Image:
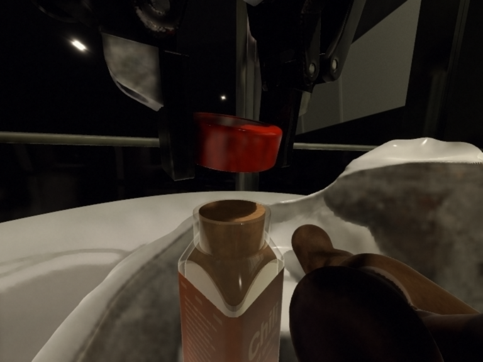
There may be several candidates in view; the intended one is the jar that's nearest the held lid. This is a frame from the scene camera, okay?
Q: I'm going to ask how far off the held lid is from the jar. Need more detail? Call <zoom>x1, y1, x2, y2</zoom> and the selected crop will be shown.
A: <zoom>120, 70, 300, 250</zoom>
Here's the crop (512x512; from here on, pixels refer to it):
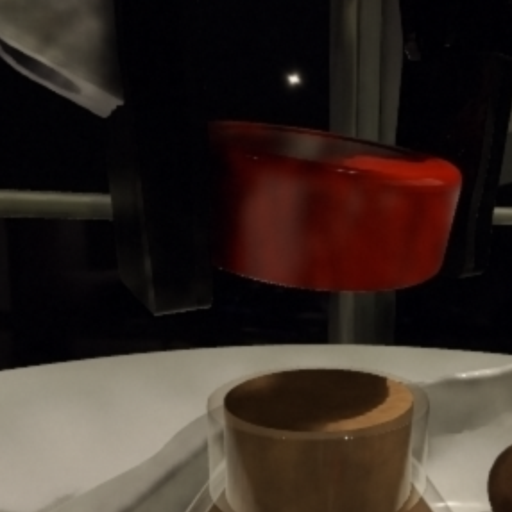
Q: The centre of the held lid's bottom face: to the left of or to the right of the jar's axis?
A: left
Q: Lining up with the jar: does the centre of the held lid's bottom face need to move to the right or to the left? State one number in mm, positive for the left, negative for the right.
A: -2
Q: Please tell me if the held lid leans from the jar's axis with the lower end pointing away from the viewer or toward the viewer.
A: away
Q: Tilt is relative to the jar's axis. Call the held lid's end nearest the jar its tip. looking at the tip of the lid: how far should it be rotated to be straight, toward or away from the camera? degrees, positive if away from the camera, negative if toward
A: -17°
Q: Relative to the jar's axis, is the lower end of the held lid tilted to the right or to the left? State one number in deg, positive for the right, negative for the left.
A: -7
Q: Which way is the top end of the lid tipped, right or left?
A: It's tipped right.
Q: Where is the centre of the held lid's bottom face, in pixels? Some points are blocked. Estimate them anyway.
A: (312, 238)
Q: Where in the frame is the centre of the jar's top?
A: (319, 393)
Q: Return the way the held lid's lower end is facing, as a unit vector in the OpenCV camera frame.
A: [-0.15, 0.89, 0.44]
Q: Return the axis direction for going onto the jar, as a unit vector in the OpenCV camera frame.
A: [-0.02, 0.99, 0.16]
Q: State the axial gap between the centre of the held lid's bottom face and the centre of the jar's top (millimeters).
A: 27 mm
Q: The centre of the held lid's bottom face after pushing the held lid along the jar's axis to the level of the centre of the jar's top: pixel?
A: (311, 390)
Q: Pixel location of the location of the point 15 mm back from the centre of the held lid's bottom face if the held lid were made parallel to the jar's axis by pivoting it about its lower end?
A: (312, 145)
